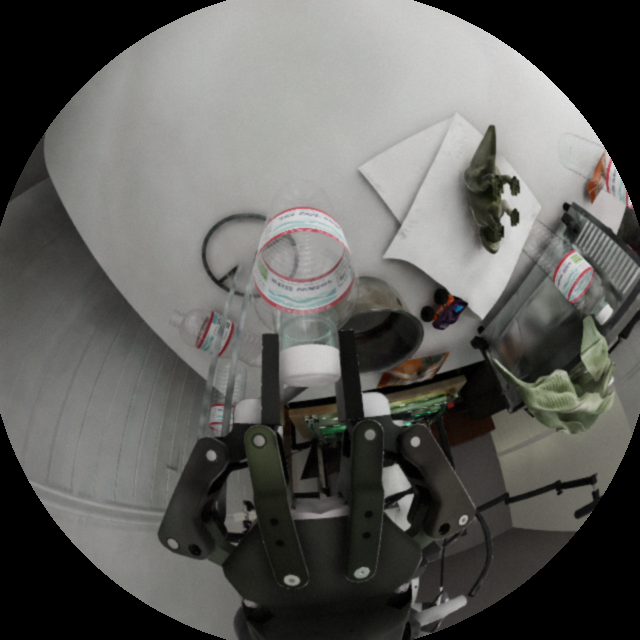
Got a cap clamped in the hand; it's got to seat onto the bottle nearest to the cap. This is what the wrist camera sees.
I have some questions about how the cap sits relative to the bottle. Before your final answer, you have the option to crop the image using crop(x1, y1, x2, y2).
crop(230, 260, 360, 390)
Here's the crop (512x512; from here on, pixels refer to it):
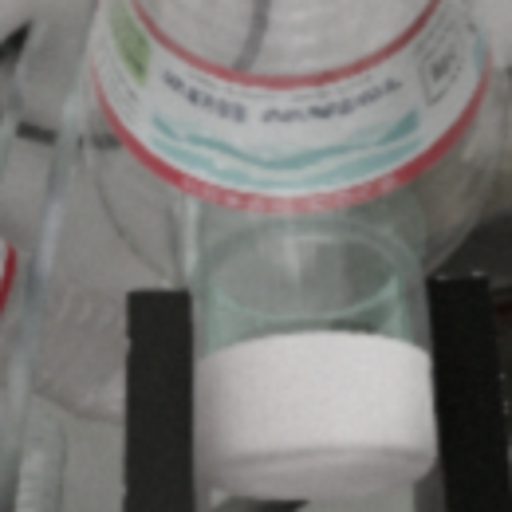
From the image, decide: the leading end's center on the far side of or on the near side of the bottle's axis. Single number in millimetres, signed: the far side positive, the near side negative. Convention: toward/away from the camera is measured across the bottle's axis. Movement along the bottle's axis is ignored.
0.1
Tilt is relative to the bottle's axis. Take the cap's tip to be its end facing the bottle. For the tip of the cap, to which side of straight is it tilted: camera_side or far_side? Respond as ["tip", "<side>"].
["tip", "camera_side"]
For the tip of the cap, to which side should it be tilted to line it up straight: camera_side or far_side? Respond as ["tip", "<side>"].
["tip", "far_side"]
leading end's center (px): (311, 379)
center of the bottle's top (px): (305, 304)
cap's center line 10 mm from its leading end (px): (316, 466)
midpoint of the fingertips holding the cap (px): (307, 319)
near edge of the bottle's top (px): (301, 221)
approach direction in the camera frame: [-0.08, -0.73, 0.67]
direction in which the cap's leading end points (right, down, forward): [-0.07, -0.88, 0.47]
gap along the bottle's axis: 10.6 mm
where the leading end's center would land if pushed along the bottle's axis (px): (307, 304)
